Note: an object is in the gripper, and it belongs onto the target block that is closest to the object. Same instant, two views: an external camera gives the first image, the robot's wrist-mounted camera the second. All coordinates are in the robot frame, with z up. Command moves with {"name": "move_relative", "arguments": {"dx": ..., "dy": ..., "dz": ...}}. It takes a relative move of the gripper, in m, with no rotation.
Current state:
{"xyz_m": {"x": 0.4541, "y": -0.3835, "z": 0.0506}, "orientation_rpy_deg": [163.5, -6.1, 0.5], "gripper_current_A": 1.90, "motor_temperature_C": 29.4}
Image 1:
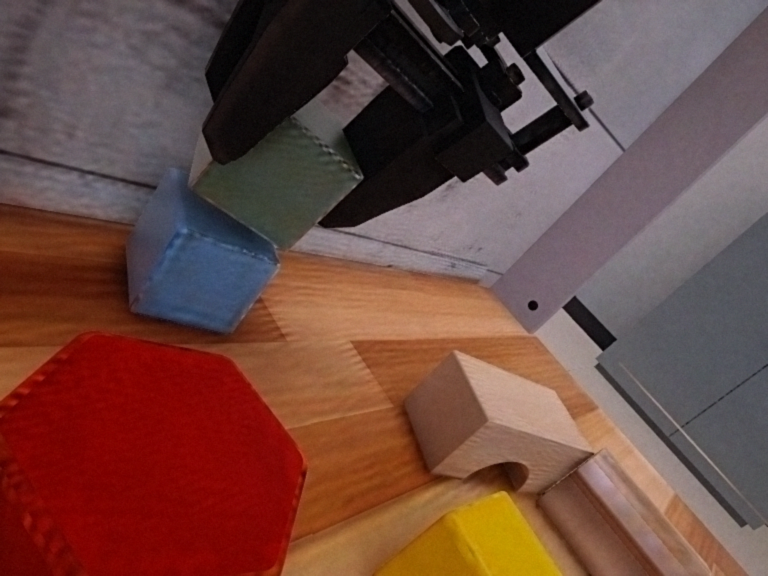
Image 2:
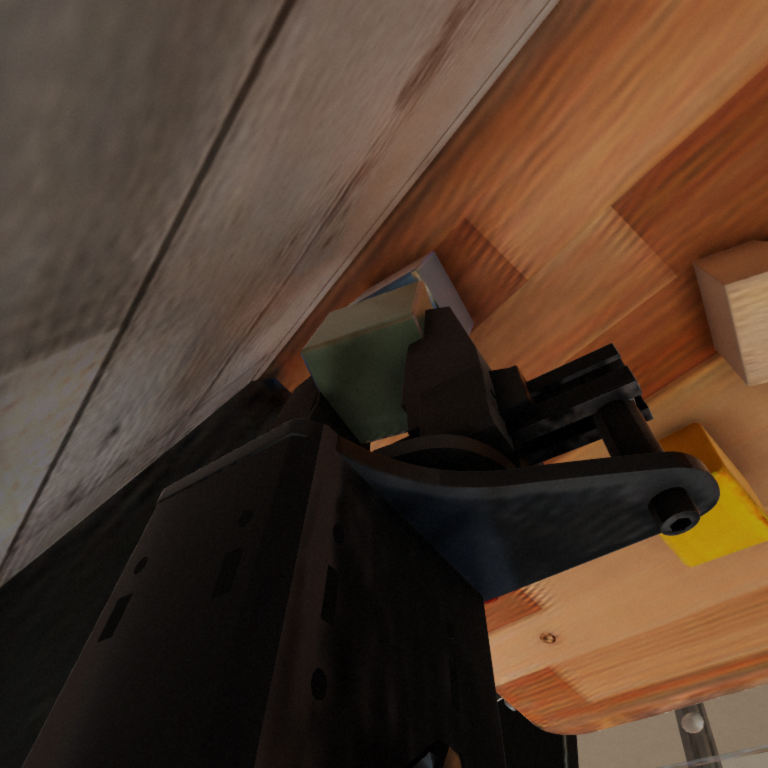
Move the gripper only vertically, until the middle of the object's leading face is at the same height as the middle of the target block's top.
{"name": "move_relative", "arguments": {"dx": 0.0000, "dy": 0.0000, "dz": -0.0076}}
